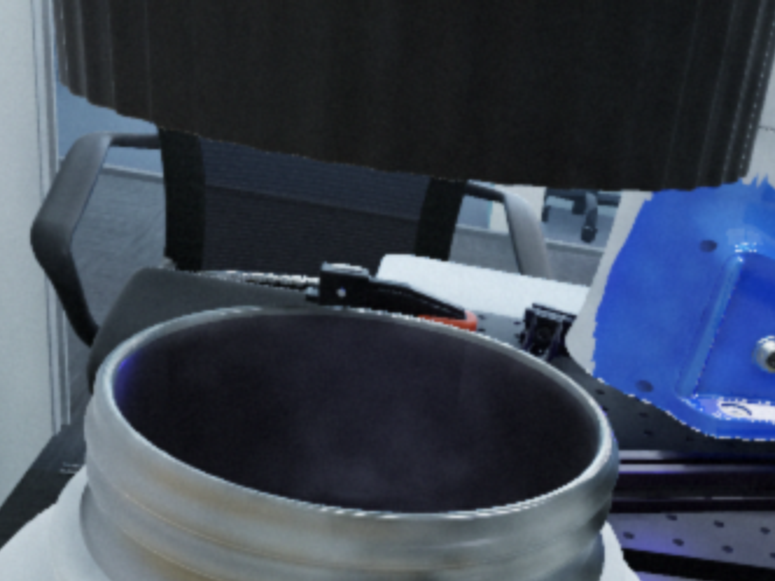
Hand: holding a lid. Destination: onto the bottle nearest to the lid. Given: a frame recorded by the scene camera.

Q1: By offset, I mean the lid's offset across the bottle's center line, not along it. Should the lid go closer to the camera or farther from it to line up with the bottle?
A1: Closer
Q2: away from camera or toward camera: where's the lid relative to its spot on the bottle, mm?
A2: away from camera, 3 mm
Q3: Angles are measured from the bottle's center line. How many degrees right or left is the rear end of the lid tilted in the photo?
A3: 2° left.
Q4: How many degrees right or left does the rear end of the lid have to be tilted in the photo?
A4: 2° right.
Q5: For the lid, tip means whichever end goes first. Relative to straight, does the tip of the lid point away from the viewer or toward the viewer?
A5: toward
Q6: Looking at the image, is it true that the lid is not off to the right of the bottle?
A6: No
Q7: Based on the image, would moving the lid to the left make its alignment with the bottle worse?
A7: No
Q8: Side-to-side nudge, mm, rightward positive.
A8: -2 mm
